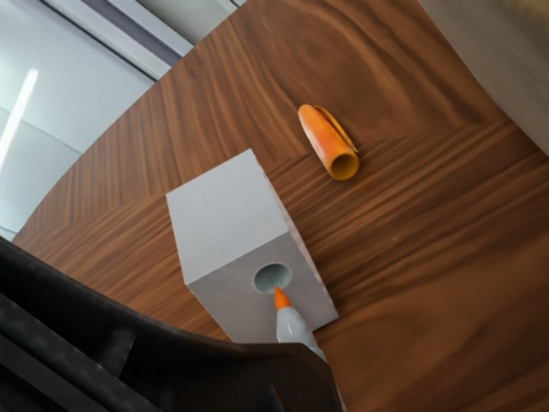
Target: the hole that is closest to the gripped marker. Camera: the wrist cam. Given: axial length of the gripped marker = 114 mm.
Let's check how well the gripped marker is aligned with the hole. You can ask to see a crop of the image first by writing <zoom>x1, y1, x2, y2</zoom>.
<zoom>200, 250, 320, 370</zoom>
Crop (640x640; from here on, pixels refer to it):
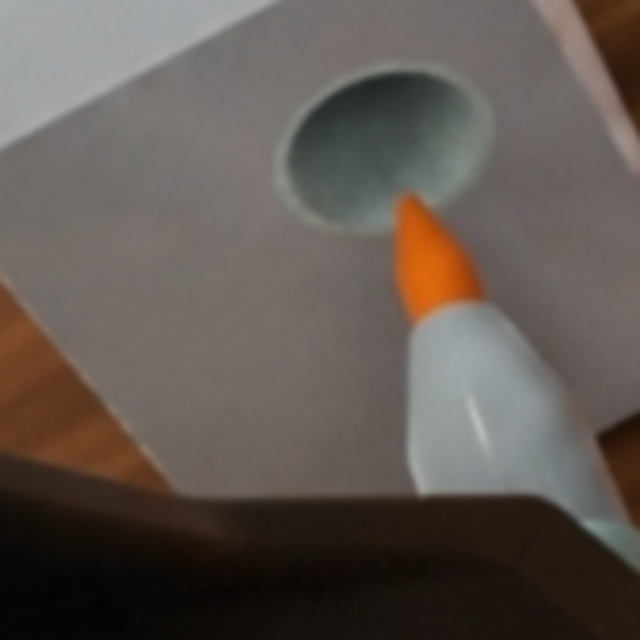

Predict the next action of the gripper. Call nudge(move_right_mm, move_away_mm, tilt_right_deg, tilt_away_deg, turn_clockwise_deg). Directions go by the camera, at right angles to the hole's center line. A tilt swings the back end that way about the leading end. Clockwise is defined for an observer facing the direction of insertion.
nudge(-0.2, -1.5, 1, -12, 0)

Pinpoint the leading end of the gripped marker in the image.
[405, 194]

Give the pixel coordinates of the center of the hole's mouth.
[385, 150]

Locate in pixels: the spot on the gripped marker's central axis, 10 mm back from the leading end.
[458, 337]

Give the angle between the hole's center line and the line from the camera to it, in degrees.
46

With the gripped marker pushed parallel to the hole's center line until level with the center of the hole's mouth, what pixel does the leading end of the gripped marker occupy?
[394, 166]
